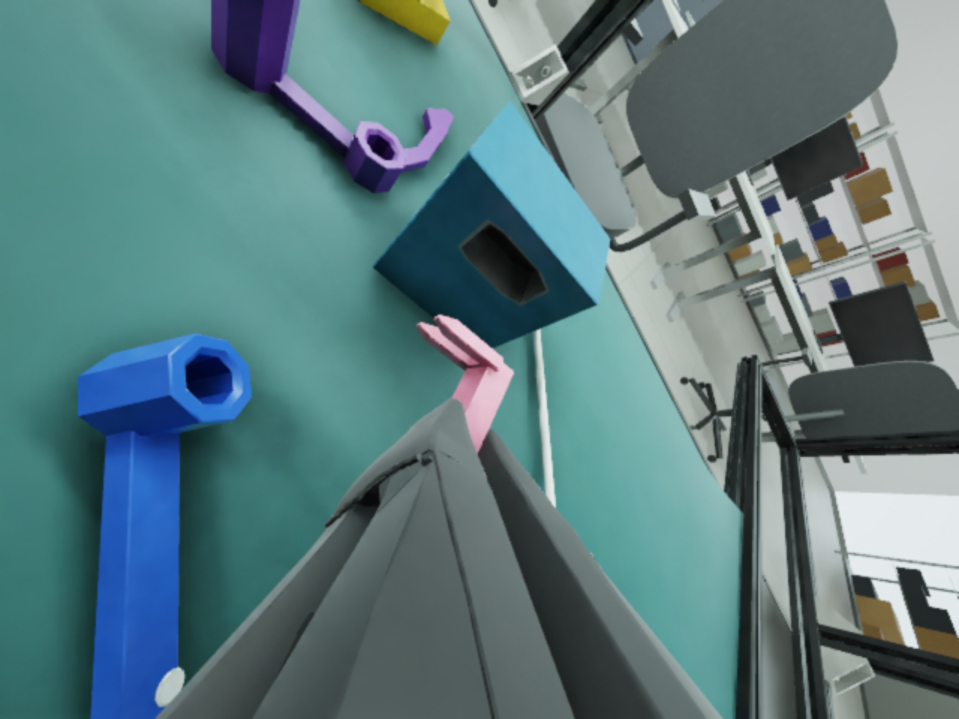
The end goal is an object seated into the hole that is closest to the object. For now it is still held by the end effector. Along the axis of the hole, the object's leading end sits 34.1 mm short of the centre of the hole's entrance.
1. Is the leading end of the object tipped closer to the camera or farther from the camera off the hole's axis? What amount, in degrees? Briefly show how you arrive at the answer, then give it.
If it were straight, the object would be seen about 55° from end-on
It's seen about 67° from end-on
Its tail end leans 67 - 55 = 12° farther from the camera, so its leading end points closer to the camera
=> Closer, 12 degrees
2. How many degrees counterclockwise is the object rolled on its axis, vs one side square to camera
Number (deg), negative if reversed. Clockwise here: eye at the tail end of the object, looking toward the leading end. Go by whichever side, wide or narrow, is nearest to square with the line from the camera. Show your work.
Across its leading end, its midline runs from x=430, y=314 to x=502, y=372
Square to the camera, that would run from x=424, y=322 to x=512, y=369
So it's rolled about 26° clockwise
=> -26
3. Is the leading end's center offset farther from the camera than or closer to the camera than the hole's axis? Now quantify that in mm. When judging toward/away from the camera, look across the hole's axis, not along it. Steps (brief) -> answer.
Leading end at x=468, y=345, hole at x=505, y=268
Gap along the axis ≈ 34.1 mm
Pushed straight in, it lands at x=506, y=262
Its miss has a component of 5.6 px closer to the camera
Scale that way ≈ 2.58 px/mm
Offset = 5.6 / 2.58 = 2.2 mm
=> Closer, 2.2 mm
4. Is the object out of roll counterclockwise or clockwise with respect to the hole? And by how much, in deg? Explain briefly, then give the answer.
Across its leading end, its midline runs from x=430, y=314 to x=502, y=372
Matched to the hole, that would run from x=429, y=315 to x=503, y=372
So it's rolled about 1° clockwise
=> Clockwise, 1 degree
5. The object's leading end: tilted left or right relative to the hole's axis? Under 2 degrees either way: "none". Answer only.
Right
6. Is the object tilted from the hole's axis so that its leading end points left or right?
Right
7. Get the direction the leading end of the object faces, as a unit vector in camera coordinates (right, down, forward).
[0.42, -0.83, 0.38]
